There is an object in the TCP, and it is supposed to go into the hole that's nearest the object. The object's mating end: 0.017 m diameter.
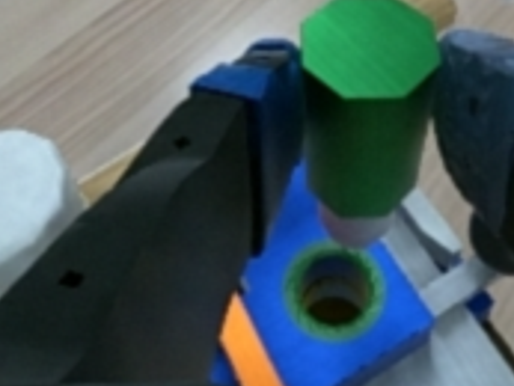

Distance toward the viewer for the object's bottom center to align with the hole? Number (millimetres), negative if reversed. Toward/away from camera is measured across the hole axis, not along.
+2.6
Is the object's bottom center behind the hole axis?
Yes
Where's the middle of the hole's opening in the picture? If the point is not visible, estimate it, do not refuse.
x=333, y=287
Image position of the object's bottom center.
x=355, y=219
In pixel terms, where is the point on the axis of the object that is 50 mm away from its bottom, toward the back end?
x=365, y=91
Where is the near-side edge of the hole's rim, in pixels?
x=332, y=327
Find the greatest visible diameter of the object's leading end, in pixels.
66 px
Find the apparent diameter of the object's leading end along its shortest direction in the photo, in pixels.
61 px
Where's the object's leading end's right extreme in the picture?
x=388, y=221
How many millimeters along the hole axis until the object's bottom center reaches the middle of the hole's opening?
33.1 mm
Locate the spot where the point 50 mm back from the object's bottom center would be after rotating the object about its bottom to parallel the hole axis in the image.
x=361, y=87
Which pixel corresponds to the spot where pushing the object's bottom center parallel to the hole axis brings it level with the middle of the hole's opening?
x=352, y=278
